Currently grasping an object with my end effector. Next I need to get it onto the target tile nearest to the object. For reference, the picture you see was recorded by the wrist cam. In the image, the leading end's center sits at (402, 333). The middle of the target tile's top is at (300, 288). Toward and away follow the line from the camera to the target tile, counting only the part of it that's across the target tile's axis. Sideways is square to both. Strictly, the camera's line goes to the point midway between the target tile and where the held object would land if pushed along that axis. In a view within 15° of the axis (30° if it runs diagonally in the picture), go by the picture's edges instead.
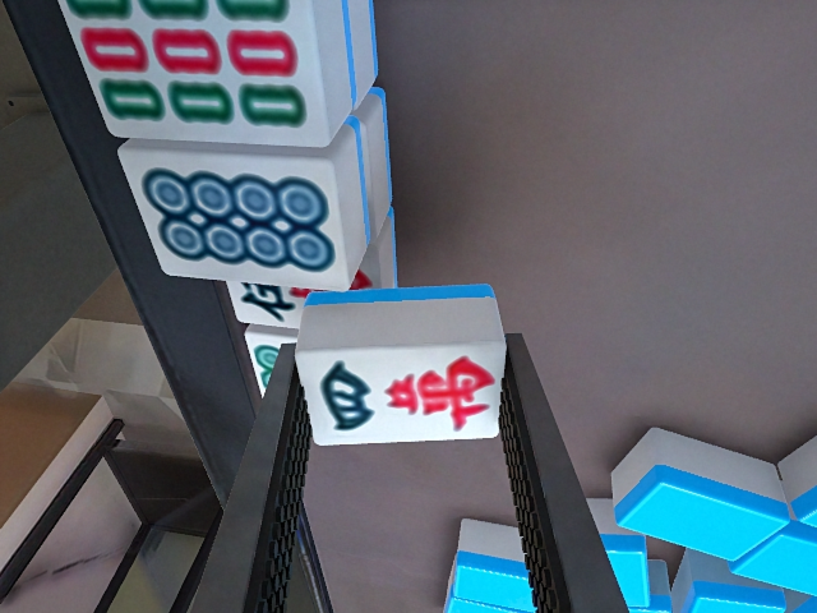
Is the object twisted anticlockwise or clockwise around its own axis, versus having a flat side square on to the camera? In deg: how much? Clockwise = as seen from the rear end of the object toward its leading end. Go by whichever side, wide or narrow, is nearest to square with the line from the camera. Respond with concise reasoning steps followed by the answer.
Across its leading end, its midline runs from (315, 337) to (488, 329)
Square to the camera, that would run from (315, 335) to (488, 331)
So it's rolled about 2° anticlockwise
Final answer: anticlockwise, 2°
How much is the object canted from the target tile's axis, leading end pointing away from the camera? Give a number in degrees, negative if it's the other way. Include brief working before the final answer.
Leading end at (402, 333)
20 mm back along its center line: (403, 384)
If it were straight, that would be at (386, 384)
The difference has a component of 5.0 px nearer to the camera
At about 2.5 px/mm, that's 5.0 / 2.5 = 2.0 mm
Its rear end leans asin(2.0 / 20) = 6° that way, so its leading end points further from the camera
Final answer: +6
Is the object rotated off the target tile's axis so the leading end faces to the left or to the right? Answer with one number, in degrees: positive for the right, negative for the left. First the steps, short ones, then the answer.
Leading end at (402, 333)
20 mm back along its center line: (403, 384)
If it were straight, that would be at (386, 384)
The difference has a component of 14.5 px to the right
At about 3.74 px/mm, that's 14.5 / 3.74 = 3.9 mm
Its rear end leans asin(3.9 / 20) = 11° that way, so its leading end points to the left
Final answer: -11
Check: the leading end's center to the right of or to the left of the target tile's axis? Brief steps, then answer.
Leading end at (402, 333), target tile at (300, 288)
Gap along the axis ≈ 11.5 mm
Pushed straight on, it lands at (409, 307)
Its miss has a component of 107.9 px to the right
Scale that way ≈ 3.25 px/mm
Offset = 107.9 / 3.25 = 33.2 mm
Final answer: right
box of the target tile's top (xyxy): [209, 231, 385, 340]
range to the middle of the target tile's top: 18.8 cm
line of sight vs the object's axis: 42°
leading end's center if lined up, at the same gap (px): (288, 312)
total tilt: 13°
